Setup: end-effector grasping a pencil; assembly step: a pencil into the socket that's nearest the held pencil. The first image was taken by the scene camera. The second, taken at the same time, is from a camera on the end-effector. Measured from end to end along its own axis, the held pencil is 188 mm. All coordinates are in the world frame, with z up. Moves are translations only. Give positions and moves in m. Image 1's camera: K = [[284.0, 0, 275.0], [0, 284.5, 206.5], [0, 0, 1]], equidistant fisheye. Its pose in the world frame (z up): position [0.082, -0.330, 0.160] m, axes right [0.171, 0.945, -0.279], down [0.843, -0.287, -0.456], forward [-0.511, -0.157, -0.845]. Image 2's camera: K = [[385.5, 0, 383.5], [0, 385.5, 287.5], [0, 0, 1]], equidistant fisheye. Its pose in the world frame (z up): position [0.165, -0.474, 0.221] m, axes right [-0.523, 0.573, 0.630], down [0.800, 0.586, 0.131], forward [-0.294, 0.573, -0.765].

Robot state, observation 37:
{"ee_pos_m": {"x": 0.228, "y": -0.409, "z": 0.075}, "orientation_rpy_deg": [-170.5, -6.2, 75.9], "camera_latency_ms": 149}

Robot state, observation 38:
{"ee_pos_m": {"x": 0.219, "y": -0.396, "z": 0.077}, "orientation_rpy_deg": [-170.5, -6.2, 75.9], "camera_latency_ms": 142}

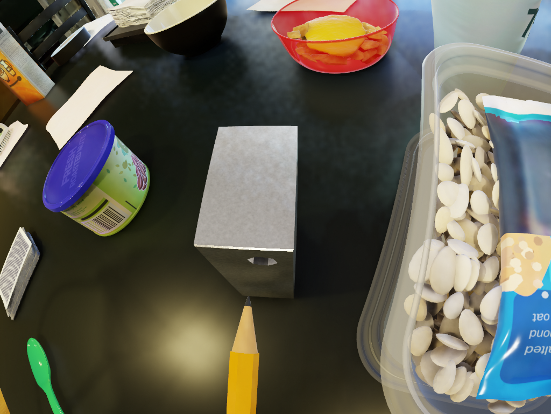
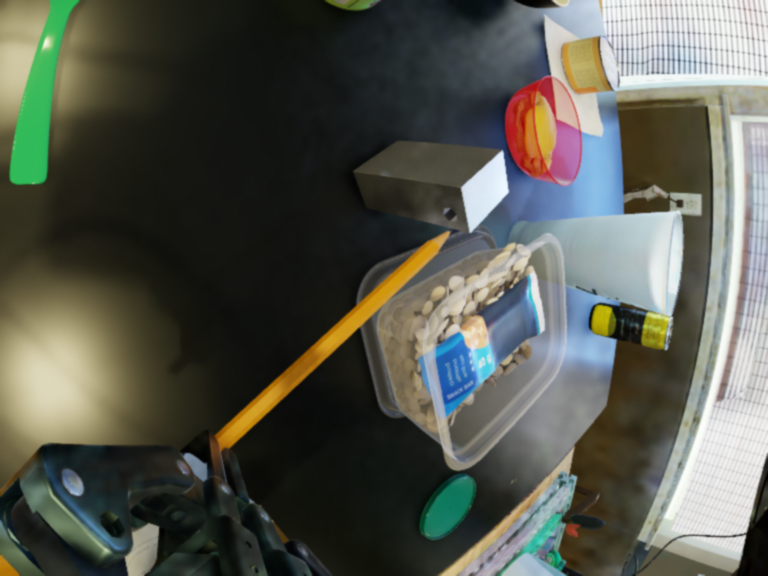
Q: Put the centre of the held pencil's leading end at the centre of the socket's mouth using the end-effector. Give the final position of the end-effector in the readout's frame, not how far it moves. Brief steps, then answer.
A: Now at {"x": 0.219, "y": -0.396, "z": 0.077}
Move by {"x": -0.013, "y": 0.003, "z": -0.011}
x: 0.219 - 0.013 = 0.206
y: -0.396 + 0.003 = -0.393
z: 0.077 - 0.011 = 0.066
Answer: {"x": 0.206, "y": -0.393, "z": 0.066}

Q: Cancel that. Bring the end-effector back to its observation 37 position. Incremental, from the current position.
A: {"x": 0.009, "y": -0.013, "z": -0.002}
